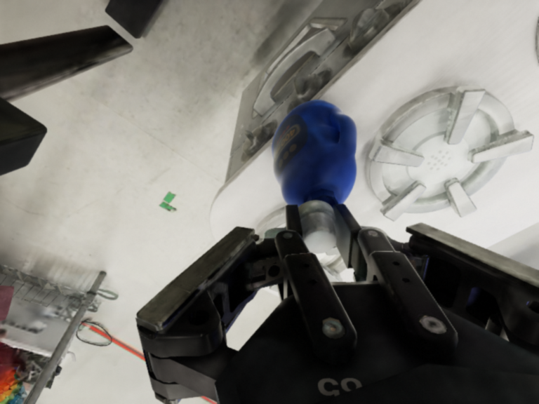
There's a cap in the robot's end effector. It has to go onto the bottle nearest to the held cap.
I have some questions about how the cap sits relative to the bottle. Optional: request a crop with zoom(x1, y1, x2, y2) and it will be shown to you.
zoom(260, 170, 360, 270)
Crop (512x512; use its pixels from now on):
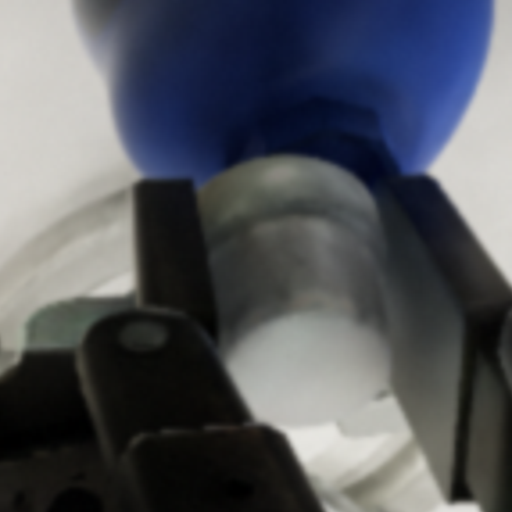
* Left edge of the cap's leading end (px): (176, 256)
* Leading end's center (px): (275, 233)
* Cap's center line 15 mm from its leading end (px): (295, 318)
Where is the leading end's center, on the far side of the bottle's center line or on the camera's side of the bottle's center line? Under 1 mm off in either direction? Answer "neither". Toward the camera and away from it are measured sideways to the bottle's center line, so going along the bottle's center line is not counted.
Far side
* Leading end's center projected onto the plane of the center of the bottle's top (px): (273, 220)
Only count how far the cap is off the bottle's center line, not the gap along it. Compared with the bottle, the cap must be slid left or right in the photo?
Right
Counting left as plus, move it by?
-6.9 mm
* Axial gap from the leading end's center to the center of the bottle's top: 2.4 mm
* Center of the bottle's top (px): (325, 194)
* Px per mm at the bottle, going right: 8.4
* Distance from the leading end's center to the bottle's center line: 7.2 mm
